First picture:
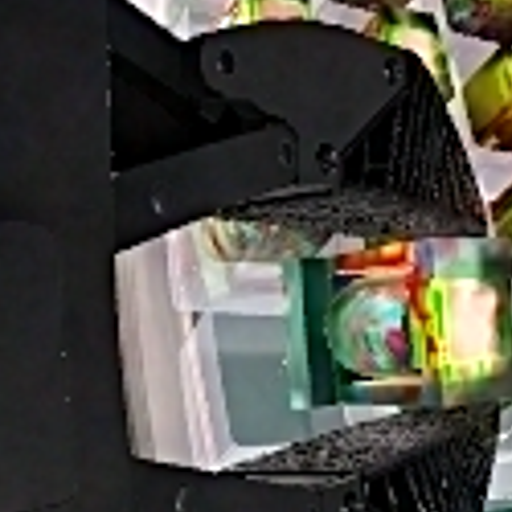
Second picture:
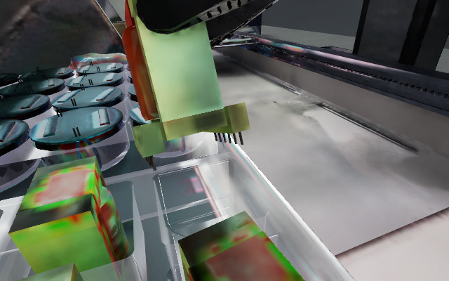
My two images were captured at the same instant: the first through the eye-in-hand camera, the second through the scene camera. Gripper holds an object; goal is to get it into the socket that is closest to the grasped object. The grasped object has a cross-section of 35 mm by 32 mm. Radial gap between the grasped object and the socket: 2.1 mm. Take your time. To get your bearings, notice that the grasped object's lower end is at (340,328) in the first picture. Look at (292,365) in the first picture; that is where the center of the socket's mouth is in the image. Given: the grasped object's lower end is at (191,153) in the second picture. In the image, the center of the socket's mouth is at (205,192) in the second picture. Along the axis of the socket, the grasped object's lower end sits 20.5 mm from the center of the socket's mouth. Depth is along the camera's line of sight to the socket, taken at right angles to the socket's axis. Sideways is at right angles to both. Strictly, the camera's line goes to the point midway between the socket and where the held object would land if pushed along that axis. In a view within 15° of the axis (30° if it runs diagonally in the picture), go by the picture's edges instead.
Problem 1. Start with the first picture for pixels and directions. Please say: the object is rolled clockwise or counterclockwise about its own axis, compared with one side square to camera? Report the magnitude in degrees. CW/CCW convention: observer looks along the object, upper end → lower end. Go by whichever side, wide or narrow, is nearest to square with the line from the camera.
Counterclockwise, 1°

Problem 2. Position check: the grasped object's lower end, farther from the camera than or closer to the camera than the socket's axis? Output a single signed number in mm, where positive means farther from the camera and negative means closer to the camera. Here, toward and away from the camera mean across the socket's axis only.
3.2

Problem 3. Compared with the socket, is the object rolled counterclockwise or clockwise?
Counterclockwise

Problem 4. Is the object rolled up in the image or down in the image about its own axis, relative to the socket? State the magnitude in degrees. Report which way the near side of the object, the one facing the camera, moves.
Down, 7°

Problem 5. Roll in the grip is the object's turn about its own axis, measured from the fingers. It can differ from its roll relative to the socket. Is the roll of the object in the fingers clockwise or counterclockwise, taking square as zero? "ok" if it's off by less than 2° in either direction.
ok

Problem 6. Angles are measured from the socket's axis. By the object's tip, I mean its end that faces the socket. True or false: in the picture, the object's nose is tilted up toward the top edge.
True

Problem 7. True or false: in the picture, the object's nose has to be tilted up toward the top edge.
False
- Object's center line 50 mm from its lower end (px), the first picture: (470,319)
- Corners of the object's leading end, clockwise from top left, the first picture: (279,275), (389,270), (397,377), (288,392)
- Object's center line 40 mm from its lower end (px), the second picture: (164,42)
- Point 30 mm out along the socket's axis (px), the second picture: (199,127)
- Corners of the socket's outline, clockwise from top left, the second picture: (151,175), (233,157), (272,213), (161,246)
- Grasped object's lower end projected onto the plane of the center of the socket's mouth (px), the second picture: (196,195)
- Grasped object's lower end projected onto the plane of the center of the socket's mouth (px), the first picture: (306,364)

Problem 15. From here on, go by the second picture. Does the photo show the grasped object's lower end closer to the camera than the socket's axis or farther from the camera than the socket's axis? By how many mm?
Closer, 1.1 mm

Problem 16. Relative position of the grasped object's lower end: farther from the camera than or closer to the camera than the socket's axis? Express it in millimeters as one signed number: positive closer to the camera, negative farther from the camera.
1.1
